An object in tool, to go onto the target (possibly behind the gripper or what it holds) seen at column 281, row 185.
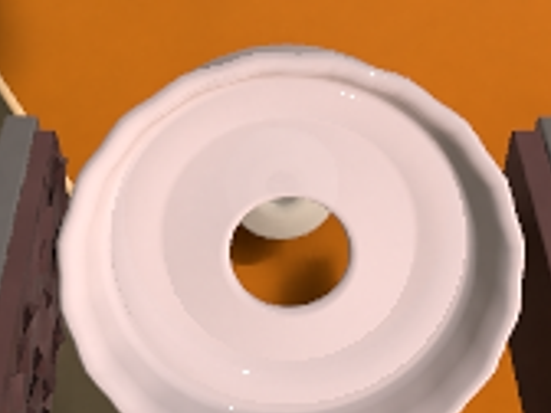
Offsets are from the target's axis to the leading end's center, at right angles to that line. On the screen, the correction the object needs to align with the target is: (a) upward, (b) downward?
(b) downward

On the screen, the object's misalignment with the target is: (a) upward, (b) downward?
(a) upward

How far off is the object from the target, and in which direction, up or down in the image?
3.3 mm up

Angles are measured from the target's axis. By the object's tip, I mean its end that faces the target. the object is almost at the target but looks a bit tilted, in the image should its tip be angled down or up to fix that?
its tip should be angled down.

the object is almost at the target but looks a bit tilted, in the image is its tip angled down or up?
its tip is angled up.

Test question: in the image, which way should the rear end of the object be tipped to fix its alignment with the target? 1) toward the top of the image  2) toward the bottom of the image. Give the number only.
1
